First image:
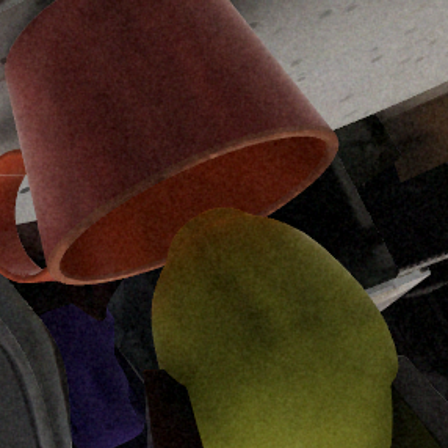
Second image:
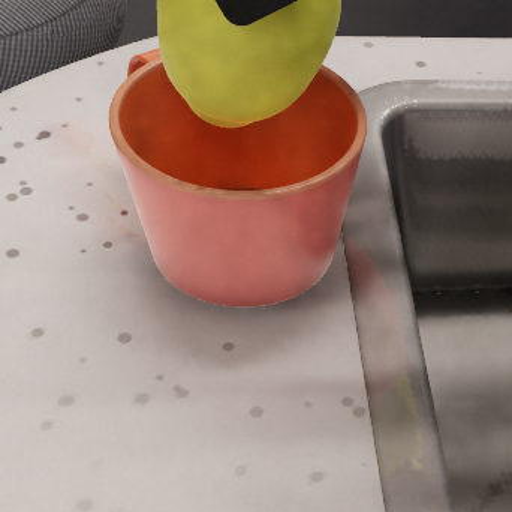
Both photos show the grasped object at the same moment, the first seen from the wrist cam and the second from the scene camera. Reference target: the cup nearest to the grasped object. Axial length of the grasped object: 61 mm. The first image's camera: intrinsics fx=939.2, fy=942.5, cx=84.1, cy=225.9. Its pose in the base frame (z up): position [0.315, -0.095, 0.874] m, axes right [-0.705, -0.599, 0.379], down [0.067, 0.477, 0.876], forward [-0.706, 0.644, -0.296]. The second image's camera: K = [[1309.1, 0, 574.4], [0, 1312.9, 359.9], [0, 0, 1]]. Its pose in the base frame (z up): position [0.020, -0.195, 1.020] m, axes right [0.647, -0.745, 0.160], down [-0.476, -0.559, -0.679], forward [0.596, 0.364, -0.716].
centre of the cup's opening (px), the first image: (194, 215)
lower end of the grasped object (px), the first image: (201, 222)
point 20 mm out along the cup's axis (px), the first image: (241, 313)
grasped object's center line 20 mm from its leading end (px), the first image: (248, 311)
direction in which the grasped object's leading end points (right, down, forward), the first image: [-0.36, -0.79, 0.49]
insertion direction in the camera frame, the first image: [-0.38, -0.88, 0.30]
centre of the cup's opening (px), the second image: (240, 114)
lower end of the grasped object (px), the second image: (220, 113)
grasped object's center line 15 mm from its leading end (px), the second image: (233, 61)
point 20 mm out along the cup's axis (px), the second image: (238, 40)
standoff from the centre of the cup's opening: 0.6 mm
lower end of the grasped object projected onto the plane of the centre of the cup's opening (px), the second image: (220, 116)
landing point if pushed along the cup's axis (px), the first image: (200, 219)
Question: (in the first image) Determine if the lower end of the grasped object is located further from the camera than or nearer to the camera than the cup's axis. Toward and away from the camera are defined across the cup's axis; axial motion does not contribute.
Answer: further
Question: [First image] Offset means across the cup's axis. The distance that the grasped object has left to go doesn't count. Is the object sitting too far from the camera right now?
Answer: Yes
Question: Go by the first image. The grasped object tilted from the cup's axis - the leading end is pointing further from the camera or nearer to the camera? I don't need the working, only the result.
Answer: further
